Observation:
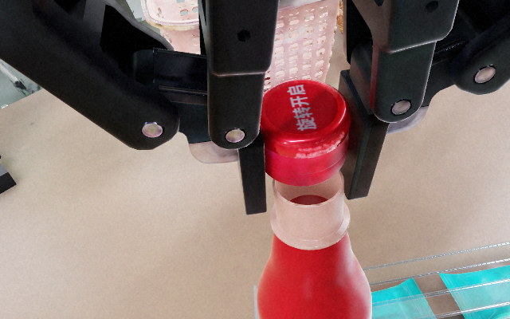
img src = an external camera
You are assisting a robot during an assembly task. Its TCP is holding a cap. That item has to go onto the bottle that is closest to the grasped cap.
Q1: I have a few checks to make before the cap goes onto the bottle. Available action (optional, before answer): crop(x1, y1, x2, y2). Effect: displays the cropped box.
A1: crop(230, 90, 390, 250)
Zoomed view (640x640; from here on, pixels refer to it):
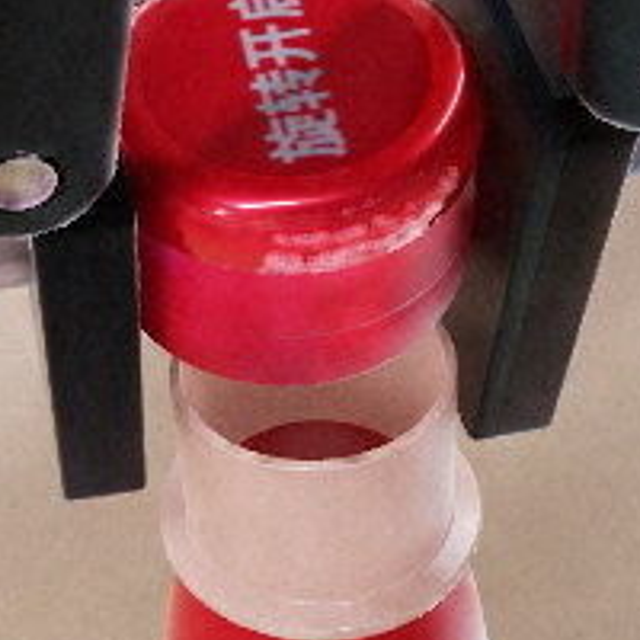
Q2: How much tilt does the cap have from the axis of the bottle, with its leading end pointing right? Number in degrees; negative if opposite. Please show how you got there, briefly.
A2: Leading end at (283, 243)
10 mm back along its center line: (283, 157)
If it were straight, that would be at (278, 141)
The difference has a component of 5.2 px right
At about 13.56 px/mm, that's 5.2 / 13.56 = 0.4 mm
Its upper end leans asin(0.4 / 10) = 2° that way, so its leading end points left
=> -2
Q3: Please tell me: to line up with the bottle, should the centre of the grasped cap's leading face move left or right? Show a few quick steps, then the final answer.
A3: Leading end at (283, 243), bottle at (311, 361)
Gap along the axis ≈ 11.3 mm
Pushed straight on, it lands at (288, 347)
Its miss has a component of 22.7 px left
Scale that way ≈ 12.15 px/mm
Offset = 22.7 / 12.15 = 1.9 mm
=> right
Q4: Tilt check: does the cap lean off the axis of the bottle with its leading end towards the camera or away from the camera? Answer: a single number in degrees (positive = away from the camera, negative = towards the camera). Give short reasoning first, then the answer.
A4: If it were straight, the cap would be seen about 50° from end-on
It's seen about 39° from end-on
Its upper end leans 50 - 39 = 11° towards the camera, so its leading end points away from the camera
=> 11
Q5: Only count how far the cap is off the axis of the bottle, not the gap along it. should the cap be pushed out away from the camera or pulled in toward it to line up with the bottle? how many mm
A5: pulled in toward the camera, 1.8 mm
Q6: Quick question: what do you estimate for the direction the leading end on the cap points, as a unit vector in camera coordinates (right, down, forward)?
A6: [0.09, 0.62, 0.78]
